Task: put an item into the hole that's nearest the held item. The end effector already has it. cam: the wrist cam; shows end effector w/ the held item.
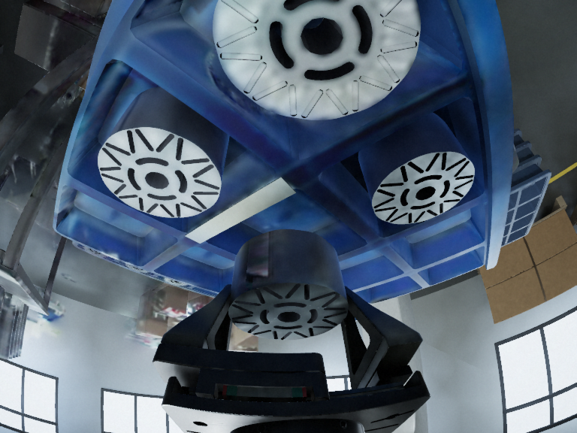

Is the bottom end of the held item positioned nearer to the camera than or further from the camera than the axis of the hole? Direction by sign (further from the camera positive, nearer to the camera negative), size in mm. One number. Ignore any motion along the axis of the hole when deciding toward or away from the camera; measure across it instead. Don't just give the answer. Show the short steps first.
Leading end at (286, 267), hole at (290, 243)
Gap along the axis ≈ 29.5 mm
Pushed straight in, it lands at (285, 232)
Its miss has a component of 11.7 px nearer to the camera
Scale that way ≈ 0.59 px/mm
Offset = 11.7 / 0.59 = 19.8 mm
Answer: -19.8
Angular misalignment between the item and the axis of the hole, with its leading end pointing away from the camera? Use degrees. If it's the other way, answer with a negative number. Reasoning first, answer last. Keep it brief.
If it were straight, the item would be seen about 68° from end-on
It's seen about 51° from end-on
Its tail end leans 68 - 51 = 17° nearer to the camera, so its leading end points further from the camera
Answer: 17
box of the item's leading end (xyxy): [234, 229, 337, 295]
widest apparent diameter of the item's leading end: 103 px
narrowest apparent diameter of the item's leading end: 66 px
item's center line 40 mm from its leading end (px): (288, 316)
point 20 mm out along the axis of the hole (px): (291, 265)
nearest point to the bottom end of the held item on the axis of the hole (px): (292, 276)
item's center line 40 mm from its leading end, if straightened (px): (289, 322)
